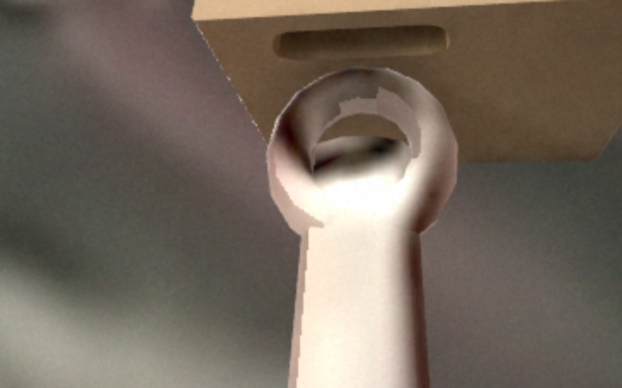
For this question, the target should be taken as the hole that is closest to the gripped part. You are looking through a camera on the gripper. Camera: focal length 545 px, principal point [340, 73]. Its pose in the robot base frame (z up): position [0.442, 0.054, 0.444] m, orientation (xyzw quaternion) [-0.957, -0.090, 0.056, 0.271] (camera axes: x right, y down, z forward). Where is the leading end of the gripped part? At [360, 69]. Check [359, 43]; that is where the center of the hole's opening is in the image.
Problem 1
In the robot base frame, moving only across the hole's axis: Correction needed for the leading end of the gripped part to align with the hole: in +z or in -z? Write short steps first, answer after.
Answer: Move right ≈ -0.2 mm, along [0.99, 0.17, -0.04]
Move away from the camera ≈ -3.5 mm, along [-0.04, -0.01, -1.00]
z: -0.2 × -0.04 + -3.5 × -1.0 = 3.5 mm
Answer: +z
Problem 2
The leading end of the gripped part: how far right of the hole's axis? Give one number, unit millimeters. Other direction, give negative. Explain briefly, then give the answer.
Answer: Leading end at [360, 69], hole at [359, 43]
Gap along the axis ≈ 2.6 mm
Pushed straight in, it lands at [360, 56]
Its miss has a component of 1.3 px right
Scale that way ≈ 6.43 px/mm
Offset = 1.3 / 6.43 = 0.2 mm
Answer: 0.2
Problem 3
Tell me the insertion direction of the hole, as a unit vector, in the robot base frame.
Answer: [-0.17, 0.99, 0.00]
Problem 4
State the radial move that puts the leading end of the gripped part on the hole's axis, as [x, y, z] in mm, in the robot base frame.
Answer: [-0.1, 0.0, 3.5]
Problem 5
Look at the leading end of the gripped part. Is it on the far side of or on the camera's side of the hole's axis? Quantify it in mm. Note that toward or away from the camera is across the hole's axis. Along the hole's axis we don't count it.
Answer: far side, 3.5 mm
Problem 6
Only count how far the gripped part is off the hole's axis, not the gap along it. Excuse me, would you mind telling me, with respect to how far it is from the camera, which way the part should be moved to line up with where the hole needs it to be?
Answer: Nearer the camera
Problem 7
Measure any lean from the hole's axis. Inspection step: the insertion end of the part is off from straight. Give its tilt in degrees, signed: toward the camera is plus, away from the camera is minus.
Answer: -10°
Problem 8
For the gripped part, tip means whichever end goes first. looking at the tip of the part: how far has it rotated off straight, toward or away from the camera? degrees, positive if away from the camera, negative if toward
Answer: +10°
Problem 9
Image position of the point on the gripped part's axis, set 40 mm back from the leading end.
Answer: [354, 346]
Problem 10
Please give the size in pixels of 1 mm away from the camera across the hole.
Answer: 3.7
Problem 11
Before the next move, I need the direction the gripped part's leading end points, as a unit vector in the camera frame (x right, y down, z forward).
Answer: [0.04, -0.74, 0.67]
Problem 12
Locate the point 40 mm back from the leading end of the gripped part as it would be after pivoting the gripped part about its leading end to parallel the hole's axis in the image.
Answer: [354, 358]
